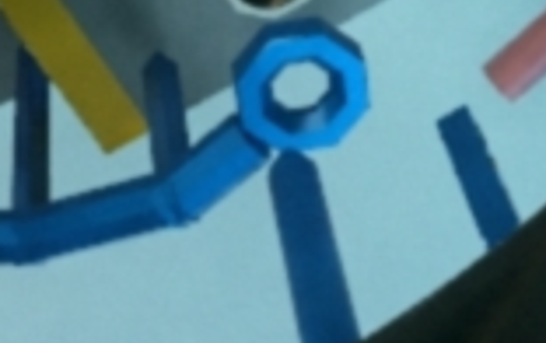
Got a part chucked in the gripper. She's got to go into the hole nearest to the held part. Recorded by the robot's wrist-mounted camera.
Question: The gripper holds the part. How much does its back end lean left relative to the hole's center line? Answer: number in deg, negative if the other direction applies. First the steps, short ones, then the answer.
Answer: Leading end at [288, 157]
30 mm back along its center line: [325, 315]
If it were straight, that would be at [328, 315]
The difference has a component of 3.7 px left
At about 9.92 px/mm, that's 3.7 / 9.92 = 0.4 mm
Its back end leans asin(0.4 / 30) = 1° that way, so its leading end points right
Final answer: 1
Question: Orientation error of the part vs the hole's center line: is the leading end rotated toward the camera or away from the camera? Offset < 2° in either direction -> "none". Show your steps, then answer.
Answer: Leading end at [288, 157]
30 mm back along its center line: [325, 315]
If it were straight, that would be at [328, 315]
The difference has a component of 1.1 px toward the camera
At about 8.01 px/mm, that's 1.1 / 8.01 = 0.1 mm
Its back end leans asin(0.1 / 30) = 0° that way
Final answer: none
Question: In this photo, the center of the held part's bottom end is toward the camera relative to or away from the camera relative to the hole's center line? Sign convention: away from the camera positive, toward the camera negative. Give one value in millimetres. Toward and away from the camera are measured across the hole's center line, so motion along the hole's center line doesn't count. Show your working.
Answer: Leading end at [288, 157], hole at [303, 94]
Gap along the axis ≈ 7.1 mm
Pushed straight in, it lands at [280, 126]
Its miss has a component of 25.0 px away from the camera
Scale that way ≈ 7.07 px/mm
Offset = 25.0 / 7.07 = 3.5 mm
Final answer: 3.5
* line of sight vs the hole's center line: 31°
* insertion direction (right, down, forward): [-0.16, -0.38, 0.91]
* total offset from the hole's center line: 5.1 mm
